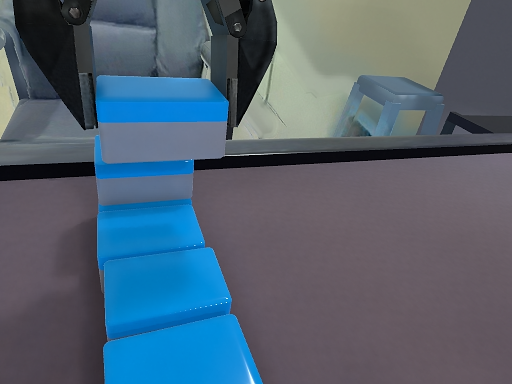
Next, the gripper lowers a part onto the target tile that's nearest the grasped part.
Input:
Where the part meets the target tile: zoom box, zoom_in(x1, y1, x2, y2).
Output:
zoom_in(20, 50, 280, 310)
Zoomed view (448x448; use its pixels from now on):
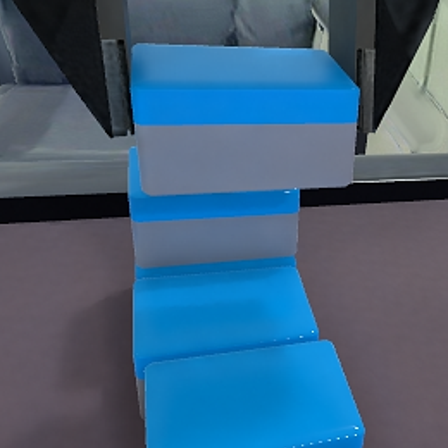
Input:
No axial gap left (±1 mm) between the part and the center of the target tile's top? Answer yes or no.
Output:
no
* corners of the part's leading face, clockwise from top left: (141, 139), (321, 135), (354, 188), (141, 198)
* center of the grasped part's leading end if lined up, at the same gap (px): (221, 166)
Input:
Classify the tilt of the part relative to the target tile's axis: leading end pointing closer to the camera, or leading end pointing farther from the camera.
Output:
closer
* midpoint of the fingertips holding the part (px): (244, 130)
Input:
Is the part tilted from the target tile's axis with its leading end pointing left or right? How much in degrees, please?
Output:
1° right
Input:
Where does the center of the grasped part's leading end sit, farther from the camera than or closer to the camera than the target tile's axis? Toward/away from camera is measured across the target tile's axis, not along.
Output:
farther
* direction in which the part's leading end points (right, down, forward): [-0.12, 0.85, 0.51]
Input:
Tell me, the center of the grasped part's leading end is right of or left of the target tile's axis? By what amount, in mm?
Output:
6 mm right
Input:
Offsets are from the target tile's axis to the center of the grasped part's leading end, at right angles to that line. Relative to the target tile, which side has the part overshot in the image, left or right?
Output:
Right
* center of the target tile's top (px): (224, 303)
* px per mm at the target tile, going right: 3.4
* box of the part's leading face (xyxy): [141, 135, 354, 198]
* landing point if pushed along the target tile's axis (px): (244, 297)
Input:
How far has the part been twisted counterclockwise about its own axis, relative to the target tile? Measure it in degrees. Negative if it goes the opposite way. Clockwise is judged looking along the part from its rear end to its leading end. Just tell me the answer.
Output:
0
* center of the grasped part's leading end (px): (244, 162)
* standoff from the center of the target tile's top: 46 mm
